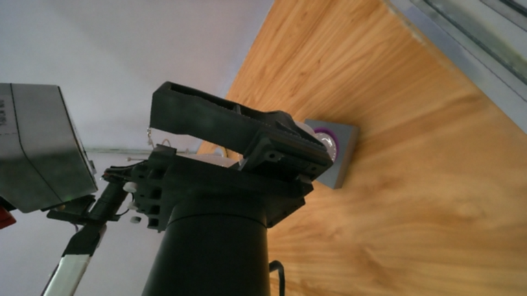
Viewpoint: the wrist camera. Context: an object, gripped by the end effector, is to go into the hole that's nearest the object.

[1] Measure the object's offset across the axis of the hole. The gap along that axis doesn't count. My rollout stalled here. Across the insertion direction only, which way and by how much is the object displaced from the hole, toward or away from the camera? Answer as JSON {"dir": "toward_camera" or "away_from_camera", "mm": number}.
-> {"dir": "toward_camera", "mm": 12.3}
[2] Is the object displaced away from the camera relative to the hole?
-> No
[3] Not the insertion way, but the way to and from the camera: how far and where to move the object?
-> 12.3 mm farther from the camera
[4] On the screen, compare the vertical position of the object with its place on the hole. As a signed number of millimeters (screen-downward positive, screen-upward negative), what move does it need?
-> -5.8 mm
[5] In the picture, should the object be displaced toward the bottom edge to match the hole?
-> No
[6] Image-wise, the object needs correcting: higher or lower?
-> Higher
